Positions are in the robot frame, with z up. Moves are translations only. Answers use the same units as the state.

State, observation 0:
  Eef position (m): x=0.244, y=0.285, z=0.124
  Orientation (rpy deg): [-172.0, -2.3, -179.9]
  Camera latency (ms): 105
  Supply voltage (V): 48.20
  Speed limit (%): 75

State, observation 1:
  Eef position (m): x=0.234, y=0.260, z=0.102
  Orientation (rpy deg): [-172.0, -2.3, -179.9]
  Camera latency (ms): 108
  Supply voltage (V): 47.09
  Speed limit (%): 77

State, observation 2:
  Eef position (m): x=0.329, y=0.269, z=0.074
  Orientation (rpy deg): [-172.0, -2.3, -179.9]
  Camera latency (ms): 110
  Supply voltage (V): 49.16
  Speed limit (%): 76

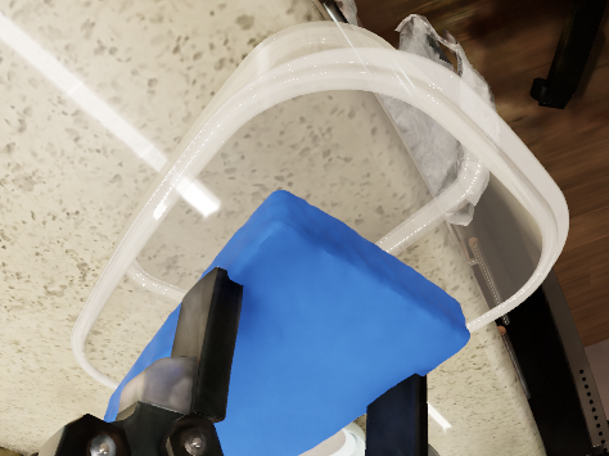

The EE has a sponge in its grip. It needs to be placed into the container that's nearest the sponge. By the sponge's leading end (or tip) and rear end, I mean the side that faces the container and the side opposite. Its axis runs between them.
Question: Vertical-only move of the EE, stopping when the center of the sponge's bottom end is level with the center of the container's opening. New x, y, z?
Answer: x=0.329, y=0.269, z=0.061
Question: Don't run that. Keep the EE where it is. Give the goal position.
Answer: x=0.329, y=0.269, z=0.074
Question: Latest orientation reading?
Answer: [-172.0, -2.3, -179.9]
